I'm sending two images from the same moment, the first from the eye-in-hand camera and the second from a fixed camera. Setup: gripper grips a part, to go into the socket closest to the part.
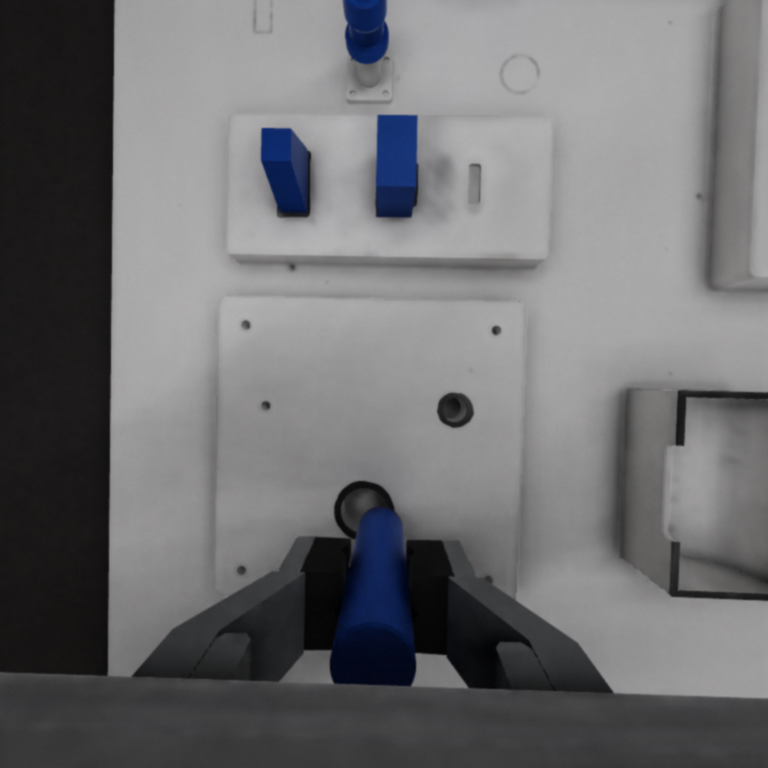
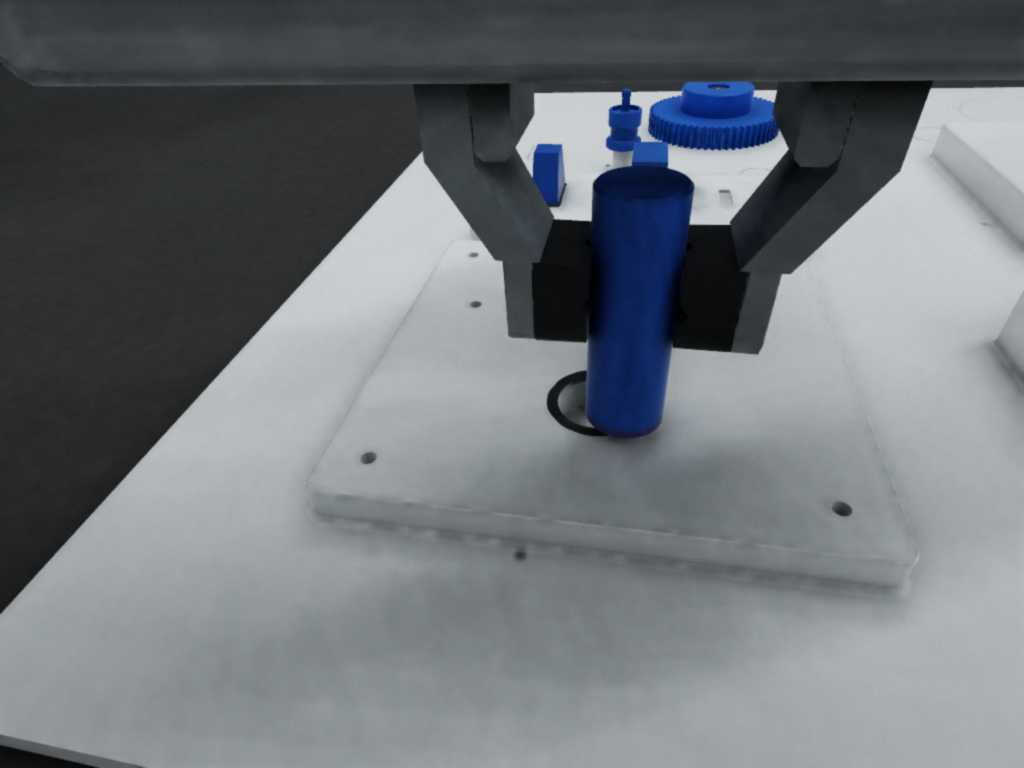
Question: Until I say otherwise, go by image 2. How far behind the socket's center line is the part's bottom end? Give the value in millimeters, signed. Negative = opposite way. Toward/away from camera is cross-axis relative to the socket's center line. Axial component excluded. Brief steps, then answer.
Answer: Image 2: leading end at [623, 413], socket at [596, 401]
Image 1: leading end at [380, 528], socket at [364, 511]
Let g be the gap along the axis, d the offset away from image 2's camera, and s the offset to the right in image 2
s ≈ 6.0 mm
In image 2 it looks -2.4 mm out along the axis: 0.76 g + 0.65 d - 0.02 s = -2.4
In image 1 it looks 4.3 mm out along the axis: 0.43 g - 0.89 d - 0.17 s = 4.3
Solving: g = 1.5 mm, d = -5.3 mm
Answer: -5.3
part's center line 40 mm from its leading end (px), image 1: [376, 620]
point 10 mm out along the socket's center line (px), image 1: [361, 525]
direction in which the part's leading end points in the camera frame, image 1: [0.01, 0.00, 1.00]
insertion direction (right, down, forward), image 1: [0.02, -0.01, 1.00]
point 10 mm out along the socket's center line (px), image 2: [598, 365]
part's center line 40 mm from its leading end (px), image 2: [639, 237]
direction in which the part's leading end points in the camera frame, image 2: [0.05, 0.78, 0.62]
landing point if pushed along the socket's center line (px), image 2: [623, 419]
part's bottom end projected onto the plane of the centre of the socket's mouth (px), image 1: [380, 525]
